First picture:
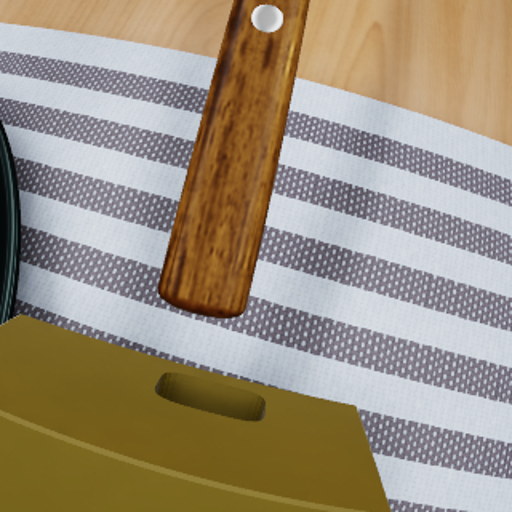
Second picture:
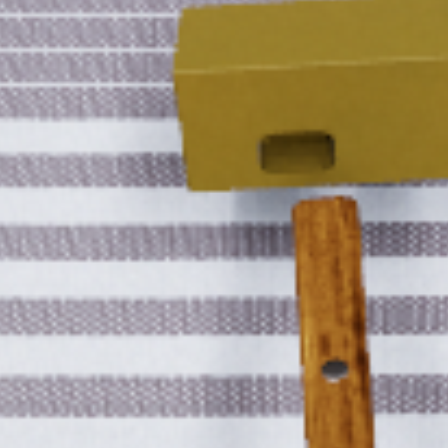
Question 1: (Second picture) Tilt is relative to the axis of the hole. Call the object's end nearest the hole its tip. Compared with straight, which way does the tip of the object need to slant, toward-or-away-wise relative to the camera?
Away from the camera

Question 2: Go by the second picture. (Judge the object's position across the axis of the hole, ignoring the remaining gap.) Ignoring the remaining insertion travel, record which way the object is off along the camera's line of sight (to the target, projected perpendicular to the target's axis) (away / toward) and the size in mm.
Away, 9 mm

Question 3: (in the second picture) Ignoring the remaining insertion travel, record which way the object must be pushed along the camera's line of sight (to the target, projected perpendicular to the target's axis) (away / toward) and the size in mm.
Toward, 9 mm

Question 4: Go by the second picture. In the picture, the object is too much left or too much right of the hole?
Too much right

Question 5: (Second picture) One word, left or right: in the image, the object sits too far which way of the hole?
right
